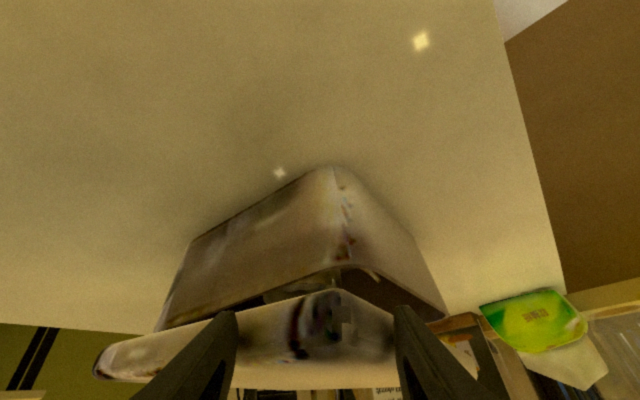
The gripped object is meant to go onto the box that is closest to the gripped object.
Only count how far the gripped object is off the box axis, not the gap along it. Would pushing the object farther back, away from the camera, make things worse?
No
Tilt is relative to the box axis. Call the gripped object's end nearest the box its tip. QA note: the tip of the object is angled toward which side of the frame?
Right
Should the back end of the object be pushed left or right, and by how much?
Right, 5°
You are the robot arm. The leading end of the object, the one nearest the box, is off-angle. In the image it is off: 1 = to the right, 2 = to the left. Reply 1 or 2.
1
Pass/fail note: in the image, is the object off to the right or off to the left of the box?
Off to the left
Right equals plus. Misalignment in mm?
-10.5 mm
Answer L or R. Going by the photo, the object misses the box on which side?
L
